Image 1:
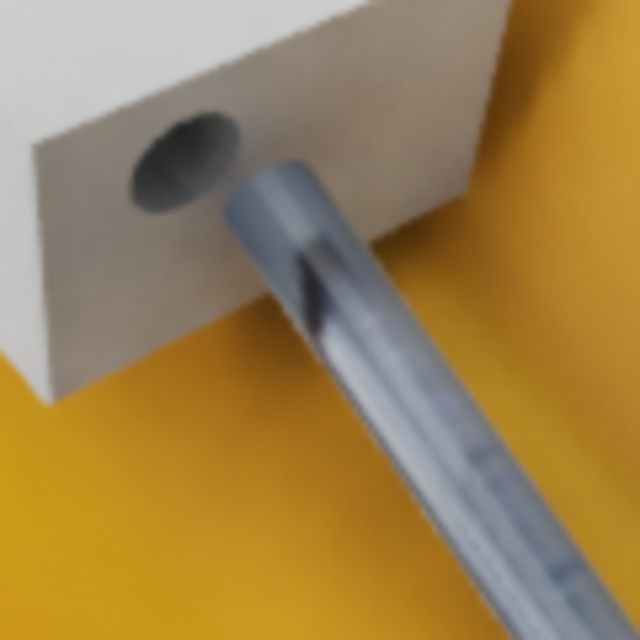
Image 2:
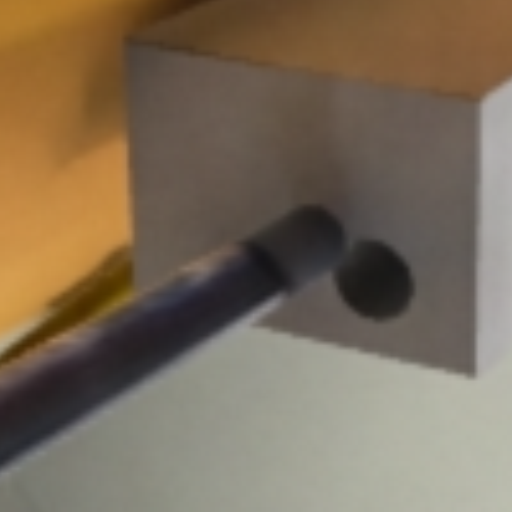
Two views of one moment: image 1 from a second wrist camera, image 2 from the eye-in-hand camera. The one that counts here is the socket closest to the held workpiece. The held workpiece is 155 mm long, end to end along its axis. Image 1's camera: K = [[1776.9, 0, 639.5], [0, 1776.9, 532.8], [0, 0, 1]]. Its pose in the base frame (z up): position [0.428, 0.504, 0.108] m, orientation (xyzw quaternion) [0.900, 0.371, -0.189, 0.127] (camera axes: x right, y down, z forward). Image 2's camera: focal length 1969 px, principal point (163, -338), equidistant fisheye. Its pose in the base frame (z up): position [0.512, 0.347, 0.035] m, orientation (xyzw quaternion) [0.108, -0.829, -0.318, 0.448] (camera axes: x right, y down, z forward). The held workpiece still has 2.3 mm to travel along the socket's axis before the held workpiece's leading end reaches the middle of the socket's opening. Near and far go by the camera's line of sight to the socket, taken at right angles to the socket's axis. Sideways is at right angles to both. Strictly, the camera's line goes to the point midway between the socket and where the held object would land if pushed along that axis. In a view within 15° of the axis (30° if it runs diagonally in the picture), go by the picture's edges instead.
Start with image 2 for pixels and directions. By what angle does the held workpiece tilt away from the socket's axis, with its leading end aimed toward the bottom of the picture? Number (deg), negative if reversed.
1
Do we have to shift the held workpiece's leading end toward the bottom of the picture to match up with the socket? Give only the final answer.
Yes
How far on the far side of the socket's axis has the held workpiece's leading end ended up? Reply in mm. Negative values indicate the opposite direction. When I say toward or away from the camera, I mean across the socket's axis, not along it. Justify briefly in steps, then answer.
Image 2: leading end at (312, 240), socket at (372, 280)
Image 1: leading end at (268, 194), socket at (185, 163)
Let g be the gap along the axis, d the offset away from image 2's camera, and s the offset downward in image 2
s ≈ -6.4 mm
In image 2 it looks 2.3 mm out along the axis: 0.61 g + 0.79 d + 0.02 s = 2.3
In image 1 it looks 5.1 mm out along the axis: 0.85 g - 0.12 d - 0.52 s = 5.1
Solving: g = 2.3 mm, d = 1.3 mm
Answer: 1.3
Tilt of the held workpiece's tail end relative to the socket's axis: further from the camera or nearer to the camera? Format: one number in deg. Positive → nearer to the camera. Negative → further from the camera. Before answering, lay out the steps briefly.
Leading end at (312, 240)
30 mm back along its center line: (145, 338)
If it were straight, that would be at (122, 362)
The difference has a component of 31.1 px nearer to the camera
At about 8.76 px/mm, that's 31.1 / 8.76 = 3.6 mm
Its tail end leans asin(3.6 / 30) = 7° that way, so its leading end points further from the camera
Answer: 7
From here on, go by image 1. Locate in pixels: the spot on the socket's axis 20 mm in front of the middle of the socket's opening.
(372, 373)
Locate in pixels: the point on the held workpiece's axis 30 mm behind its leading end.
(509, 540)
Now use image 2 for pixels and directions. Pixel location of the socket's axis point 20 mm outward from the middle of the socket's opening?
(257, 362)
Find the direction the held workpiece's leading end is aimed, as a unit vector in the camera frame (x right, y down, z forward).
[0.51, -0.02, 0.86]
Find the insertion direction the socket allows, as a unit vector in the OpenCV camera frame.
[0.58, -0.11, 0.81]
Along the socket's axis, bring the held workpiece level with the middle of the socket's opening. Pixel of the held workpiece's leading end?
(324, 232)
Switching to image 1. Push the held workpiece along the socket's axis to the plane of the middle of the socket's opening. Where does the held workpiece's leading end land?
(248, 172)
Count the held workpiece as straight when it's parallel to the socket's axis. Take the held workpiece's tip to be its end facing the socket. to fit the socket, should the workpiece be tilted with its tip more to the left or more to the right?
left
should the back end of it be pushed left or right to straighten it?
right
